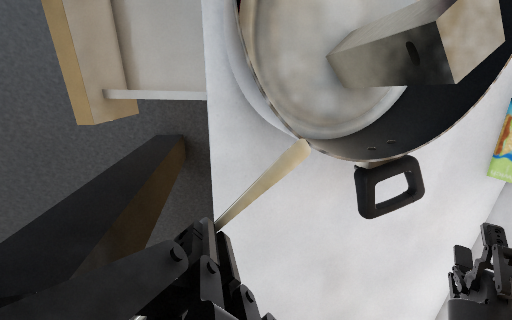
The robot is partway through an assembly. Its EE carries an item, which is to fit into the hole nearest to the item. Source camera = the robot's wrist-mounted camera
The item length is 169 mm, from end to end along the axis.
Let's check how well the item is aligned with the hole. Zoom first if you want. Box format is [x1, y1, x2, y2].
[210, 0, 460, 250]
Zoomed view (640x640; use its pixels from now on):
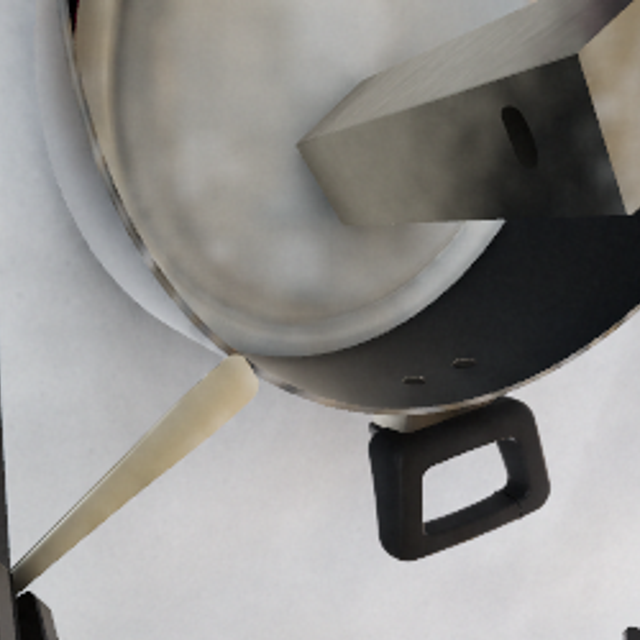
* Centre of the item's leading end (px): [250, 369]
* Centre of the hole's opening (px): [521, 138]
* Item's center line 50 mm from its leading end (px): [112, 494]
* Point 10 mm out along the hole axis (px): [489, 167]
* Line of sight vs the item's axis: 68°
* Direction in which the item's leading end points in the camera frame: [0.74, -0.65, 0.13]
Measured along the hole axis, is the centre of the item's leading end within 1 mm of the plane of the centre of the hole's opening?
No
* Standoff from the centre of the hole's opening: 87.7 mm
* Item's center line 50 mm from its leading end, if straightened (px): [116, 492]
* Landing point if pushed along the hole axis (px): [506, 133]
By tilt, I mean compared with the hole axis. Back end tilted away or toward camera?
toward
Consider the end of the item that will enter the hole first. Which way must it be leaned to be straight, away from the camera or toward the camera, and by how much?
Toward the camera, 12°
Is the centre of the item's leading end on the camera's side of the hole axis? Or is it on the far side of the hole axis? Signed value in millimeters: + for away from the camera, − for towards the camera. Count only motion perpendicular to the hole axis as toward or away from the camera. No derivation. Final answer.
1.6
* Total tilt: 12°
